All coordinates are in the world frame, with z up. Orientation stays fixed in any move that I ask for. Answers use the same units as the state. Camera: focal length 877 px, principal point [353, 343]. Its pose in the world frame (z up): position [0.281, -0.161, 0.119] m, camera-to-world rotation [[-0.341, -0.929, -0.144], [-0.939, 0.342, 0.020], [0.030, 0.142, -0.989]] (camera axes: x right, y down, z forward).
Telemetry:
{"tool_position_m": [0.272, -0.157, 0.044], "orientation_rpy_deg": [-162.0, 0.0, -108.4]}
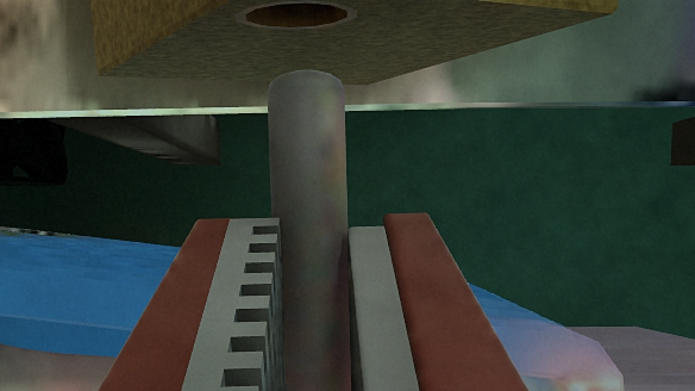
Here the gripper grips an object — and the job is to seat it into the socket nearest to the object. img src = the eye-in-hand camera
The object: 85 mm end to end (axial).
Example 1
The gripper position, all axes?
[0.272, -0.157, 0.044]

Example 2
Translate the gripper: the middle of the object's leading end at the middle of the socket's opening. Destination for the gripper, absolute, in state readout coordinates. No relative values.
[0.277, -0.158, 0.040]

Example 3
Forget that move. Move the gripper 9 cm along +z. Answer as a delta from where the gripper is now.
[0.000, 0.000, 0.090]
